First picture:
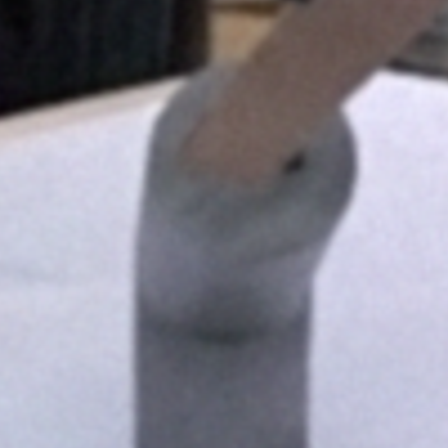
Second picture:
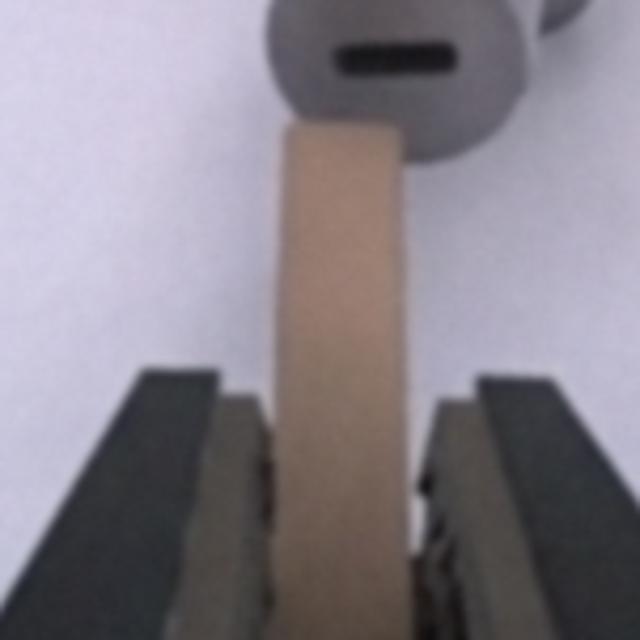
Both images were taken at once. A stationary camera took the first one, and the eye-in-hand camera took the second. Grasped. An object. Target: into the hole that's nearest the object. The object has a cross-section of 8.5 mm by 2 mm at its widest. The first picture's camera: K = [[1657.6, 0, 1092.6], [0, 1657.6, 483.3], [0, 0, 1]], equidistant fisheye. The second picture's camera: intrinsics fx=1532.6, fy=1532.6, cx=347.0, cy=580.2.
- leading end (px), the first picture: (217, 171)
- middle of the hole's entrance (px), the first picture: (254, 157)
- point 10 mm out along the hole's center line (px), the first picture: (268, 112)
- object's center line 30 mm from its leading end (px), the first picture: (331, 40)
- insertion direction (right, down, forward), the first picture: [-0.56, 0.18, 0.81]
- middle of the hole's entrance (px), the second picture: (394, 59)
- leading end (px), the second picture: (342, 129)
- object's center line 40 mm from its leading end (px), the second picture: (340, 599)
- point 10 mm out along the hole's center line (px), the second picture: (371, 150)
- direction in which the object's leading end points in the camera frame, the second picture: [0.00, -0.83, 0.55]
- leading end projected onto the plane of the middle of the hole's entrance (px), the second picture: (351, 94)
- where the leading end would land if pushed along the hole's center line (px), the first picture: (213, 187)

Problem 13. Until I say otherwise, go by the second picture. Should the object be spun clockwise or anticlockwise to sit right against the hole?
anticlockwise

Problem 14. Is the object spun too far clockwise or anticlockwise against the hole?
clockwise

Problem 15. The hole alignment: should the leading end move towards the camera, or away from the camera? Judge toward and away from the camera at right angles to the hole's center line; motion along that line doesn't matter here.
towards

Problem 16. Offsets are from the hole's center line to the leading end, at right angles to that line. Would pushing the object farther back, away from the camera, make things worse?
Yes

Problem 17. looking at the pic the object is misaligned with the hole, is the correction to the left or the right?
to the right

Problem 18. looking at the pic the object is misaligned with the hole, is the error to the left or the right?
to the left

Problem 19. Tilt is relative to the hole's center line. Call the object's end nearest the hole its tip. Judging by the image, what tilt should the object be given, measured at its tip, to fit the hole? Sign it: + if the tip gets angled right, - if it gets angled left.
10°

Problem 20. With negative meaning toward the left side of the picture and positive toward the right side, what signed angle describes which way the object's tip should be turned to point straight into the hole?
+10°

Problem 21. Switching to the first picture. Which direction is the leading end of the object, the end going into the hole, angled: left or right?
left

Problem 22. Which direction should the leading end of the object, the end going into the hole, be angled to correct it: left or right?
right
